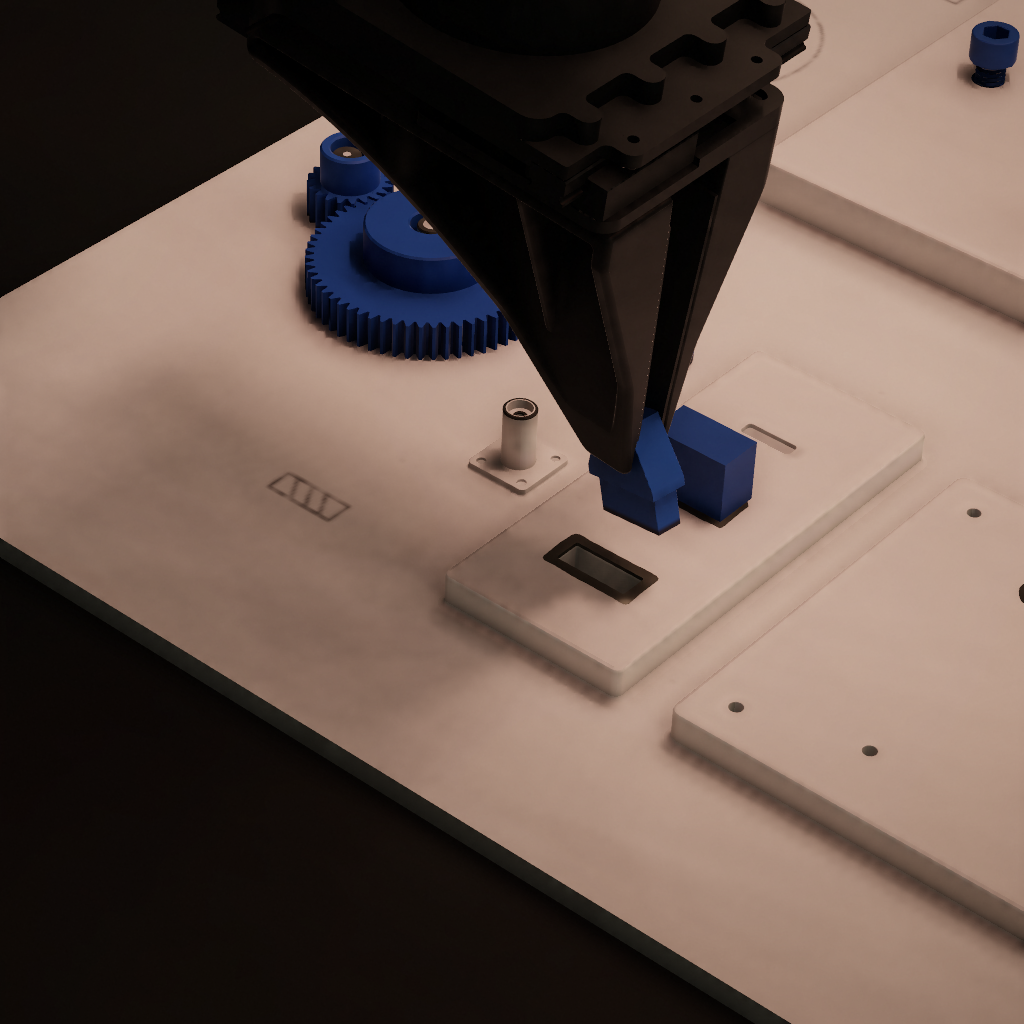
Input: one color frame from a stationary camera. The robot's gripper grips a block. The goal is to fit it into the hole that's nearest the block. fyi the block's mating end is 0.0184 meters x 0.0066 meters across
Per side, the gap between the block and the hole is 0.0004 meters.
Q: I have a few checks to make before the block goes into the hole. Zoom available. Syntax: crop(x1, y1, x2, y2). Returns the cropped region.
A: crop(520, 420, 780, 680)
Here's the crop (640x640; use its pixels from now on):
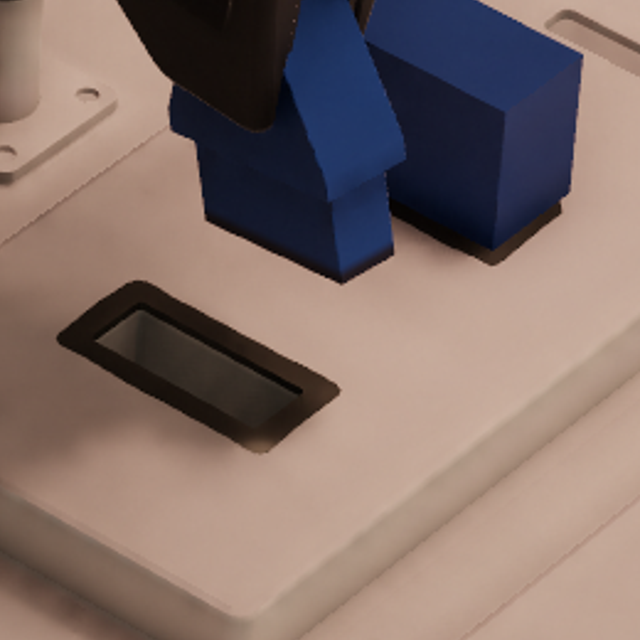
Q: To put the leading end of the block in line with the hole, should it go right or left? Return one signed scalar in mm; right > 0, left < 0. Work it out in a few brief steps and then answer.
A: Bottom at (299, 237), hole at (197, 364)
Gap along the axis ≈ 15.3 mm
Pushed straight in, it lands at (290, 370)
Its miss has a component of 93.3 px right
Scale that way ≈ 11.04 px/mm
Offset = 93.3 / 11.04 = 8.5 mm
Answer: -8.5
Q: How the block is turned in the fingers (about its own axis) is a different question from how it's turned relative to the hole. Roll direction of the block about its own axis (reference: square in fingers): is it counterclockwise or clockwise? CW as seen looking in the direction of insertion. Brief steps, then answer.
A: Across its bottom, its midline runs from (272, 252) to (326, 222)
Square in the fingers, that would run from (276, 254) to (322, 220)
So it's rolled about 9° clockwise
Answer: Clockwise
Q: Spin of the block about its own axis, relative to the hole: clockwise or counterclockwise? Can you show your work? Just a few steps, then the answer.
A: Across its bottom, its midline runs from (272, 252) to (326, 222)
Matched to the hole, that would run from (276, 254) to (322, 220)
So it's rolled about 9° clockwise
Answer: Clockwise
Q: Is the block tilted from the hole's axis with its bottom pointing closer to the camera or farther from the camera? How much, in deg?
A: Closer, 7°
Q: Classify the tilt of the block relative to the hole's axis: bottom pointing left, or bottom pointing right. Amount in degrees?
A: Right, 10°
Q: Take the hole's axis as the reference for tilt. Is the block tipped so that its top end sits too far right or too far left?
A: left
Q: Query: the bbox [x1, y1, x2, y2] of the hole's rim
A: [87, 299, 306, 430]
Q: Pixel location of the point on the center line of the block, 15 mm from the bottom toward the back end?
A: (279, 92)
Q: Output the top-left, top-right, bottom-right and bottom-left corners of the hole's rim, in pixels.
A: (87, 338), (140, 299), (306, 390), (254, 430)
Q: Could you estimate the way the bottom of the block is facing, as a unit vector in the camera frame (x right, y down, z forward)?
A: [0.14, 0.86, 0.50]
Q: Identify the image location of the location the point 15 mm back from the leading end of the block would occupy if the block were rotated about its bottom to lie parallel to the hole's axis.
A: (309, 104)
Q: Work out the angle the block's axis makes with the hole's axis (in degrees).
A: 13°
